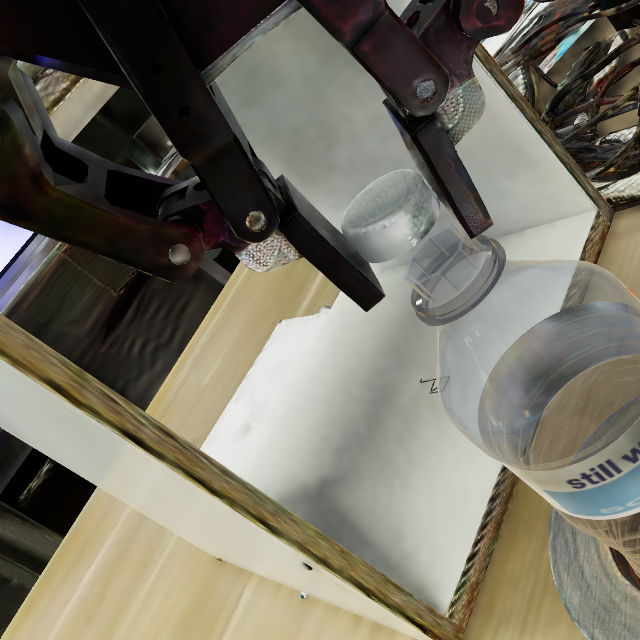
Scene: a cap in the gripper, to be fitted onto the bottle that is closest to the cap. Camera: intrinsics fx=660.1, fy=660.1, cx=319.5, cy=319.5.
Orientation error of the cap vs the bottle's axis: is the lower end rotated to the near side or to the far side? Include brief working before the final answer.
Lower end at (399, 228)
10 mm back along its center line: (378, 202)
If it were straight, that would be at (375, 204)
The difference has a component of 1.0 px to the near side
At about 1.25 px/mm, that's 1.0 / 1.25 = 0.8 mm
Its upper end leans asin(0.8 / 10) = 5° that way, so its lower end points to the far side
=> far side
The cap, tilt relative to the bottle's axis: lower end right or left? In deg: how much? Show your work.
Lower end at (399, 228)
10 mm back along its center line: (378, 202)
If it were straight, that would be at (375, 204)
The difference has a component of 4.0 px right
At about 3.79 px/mm, that's 4.0 / 3.79 = 1.1 mm
Its upper end leans asin(1.1 / 10) = 6° that way, so its lower end points left
=> left, 6 degrees
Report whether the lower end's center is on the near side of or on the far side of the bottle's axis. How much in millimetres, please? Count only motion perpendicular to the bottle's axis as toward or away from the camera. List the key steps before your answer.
Lower end at (399, 228), bottle at (434, 253)
Gap along the axis ≈ 8.3 mm
Pushed straight on, it lands at (418, 248)
Its miss has a component of 14.5 px to the far side
Scale that way ≈ 1.57 px/mm
Offset = 14.5 / 1.57 = 9.2 mm
=> far side, 9.2 mm
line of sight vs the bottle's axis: 64 degrees
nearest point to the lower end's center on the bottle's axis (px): (414, 233)
